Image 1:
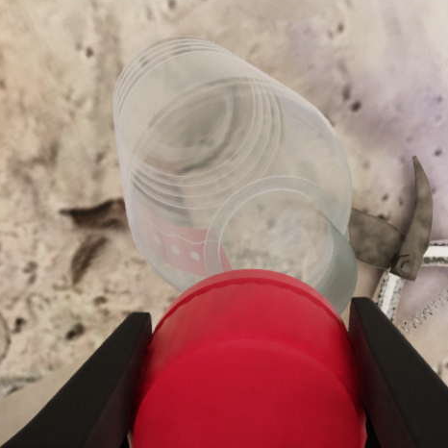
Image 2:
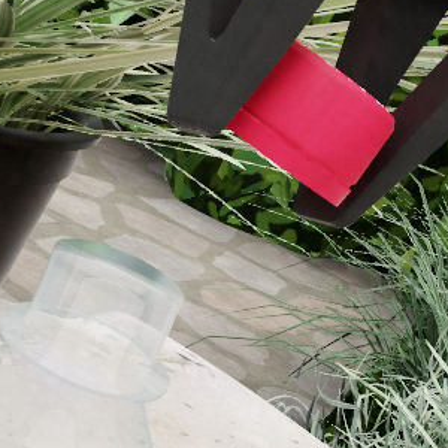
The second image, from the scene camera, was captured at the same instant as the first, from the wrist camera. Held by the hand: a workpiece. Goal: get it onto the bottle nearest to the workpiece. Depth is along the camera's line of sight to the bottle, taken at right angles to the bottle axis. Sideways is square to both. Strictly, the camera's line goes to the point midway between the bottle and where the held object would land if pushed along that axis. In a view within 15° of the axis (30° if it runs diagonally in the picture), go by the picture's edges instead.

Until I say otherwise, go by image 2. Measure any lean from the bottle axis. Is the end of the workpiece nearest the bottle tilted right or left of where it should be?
left

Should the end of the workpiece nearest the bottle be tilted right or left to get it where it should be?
right

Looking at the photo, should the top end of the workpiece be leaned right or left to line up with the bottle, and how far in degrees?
Left, 11.9°

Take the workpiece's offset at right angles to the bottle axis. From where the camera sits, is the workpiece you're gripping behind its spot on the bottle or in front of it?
Behind

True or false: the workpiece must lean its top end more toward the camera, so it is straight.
True

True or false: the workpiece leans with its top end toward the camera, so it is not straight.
False

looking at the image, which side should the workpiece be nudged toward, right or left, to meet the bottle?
left

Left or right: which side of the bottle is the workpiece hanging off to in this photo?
right

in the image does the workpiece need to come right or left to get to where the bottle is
left
